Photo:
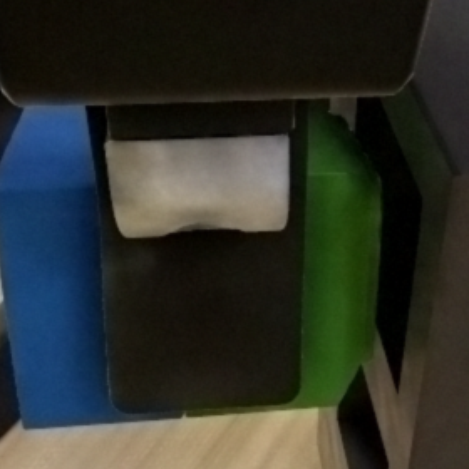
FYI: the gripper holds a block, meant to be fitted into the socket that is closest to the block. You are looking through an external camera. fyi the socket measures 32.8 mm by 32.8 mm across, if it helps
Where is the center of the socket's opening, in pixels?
x=378, y=220
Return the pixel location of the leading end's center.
x=355, y=233
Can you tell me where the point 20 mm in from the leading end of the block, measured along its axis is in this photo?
x=207, y=241
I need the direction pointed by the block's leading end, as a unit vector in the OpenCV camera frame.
[0.99, -0.05, 0.10]
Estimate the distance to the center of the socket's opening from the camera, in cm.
11.4 cm
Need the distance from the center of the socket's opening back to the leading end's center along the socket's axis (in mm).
3.0
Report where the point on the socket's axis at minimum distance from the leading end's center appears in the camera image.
x=356, y=222
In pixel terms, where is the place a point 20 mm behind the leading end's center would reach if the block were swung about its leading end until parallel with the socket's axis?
x=207, y=246
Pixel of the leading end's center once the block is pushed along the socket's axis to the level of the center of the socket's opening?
x=377, y=231
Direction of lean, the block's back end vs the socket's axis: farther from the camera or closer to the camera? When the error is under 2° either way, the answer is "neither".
neither
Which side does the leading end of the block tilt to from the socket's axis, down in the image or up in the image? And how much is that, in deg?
2° down
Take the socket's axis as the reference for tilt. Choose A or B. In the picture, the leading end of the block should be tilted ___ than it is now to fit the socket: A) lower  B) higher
B
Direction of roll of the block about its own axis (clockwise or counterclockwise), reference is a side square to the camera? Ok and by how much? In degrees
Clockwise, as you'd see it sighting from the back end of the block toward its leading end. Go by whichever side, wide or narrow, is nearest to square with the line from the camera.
28° clockwise
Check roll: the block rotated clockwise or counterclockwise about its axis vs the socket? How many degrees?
14° counterclockwise
